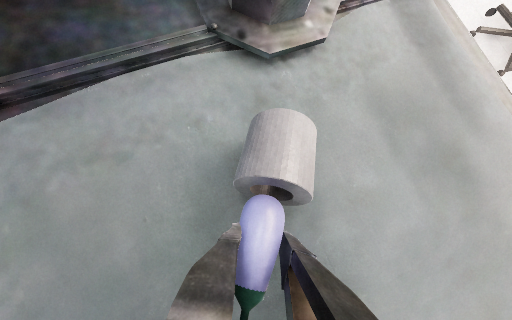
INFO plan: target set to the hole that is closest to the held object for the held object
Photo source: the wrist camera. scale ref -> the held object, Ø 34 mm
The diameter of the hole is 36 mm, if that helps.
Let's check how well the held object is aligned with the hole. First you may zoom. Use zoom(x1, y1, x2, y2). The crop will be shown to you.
zoom(180, 130, 370, 320)
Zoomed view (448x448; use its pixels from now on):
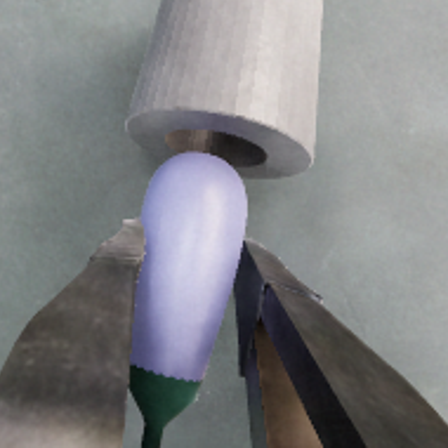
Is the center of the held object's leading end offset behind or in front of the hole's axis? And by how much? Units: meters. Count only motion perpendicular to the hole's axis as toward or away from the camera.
Can't tell exactly from this view: somewhere between 0.000 m and 0.011 m behind. I'd look again from closer, or from another side.
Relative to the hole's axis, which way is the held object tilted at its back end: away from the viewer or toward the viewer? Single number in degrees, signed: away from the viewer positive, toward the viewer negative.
-0.5
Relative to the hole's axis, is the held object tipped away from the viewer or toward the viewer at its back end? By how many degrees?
0.5° toward
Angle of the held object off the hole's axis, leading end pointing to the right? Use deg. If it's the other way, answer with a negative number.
-0.4
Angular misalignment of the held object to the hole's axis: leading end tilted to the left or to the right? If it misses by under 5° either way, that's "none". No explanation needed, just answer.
none
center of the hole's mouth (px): (215, 149)
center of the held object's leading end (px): (204, 155)
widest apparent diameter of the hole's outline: 105 px
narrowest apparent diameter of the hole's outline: 33 px
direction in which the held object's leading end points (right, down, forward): [0.20, -0.86, 0.47]
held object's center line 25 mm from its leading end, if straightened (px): (190, 229)
